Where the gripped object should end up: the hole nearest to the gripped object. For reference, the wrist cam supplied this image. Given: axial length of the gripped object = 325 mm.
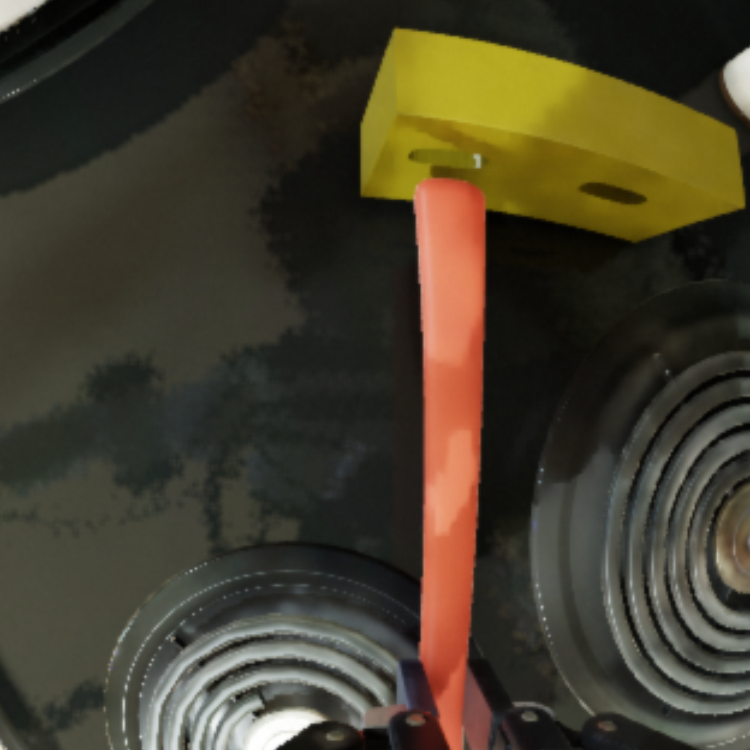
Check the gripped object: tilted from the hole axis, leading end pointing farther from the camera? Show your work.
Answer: If it were straight, the gripped object would be seen about 66° from end-on
It's seen about 63° from end-on
Its tail end leans 66 - 63 = 3° closer to the camera, so its leading end points farther from the camera
=> Yes
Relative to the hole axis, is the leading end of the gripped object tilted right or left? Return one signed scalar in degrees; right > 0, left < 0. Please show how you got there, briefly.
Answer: Leading end at (449, 181)
50 mm back along its center line: (453, 340)
If it were straight, that would be at (450, 341)
The difference has a component of 2.1 px right
At about 3.63 px/mm, that's 2.1 / 3.63 = 0.6 mm
Its tail end leans asin(0.6 / 50) = 1° that way, so its leading end points left
=> -1
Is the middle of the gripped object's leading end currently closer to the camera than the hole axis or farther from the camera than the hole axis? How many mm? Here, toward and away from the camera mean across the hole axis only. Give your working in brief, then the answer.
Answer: Leading end at (449, 181), hole at (449, 158)
Gap along the axis ≈ 9.3 mm
Pushed straight in, it lands at (448, 155)
Its miss has a component of 3.3 px closer to the camera
Scale that way ≈ 1.36 px/mm
Offset = 3.3 / 1.36 = 2.4 mm
=> Closer, 2.4 mm
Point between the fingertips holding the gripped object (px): (440, 688)
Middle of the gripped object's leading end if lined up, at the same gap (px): (449, 184)
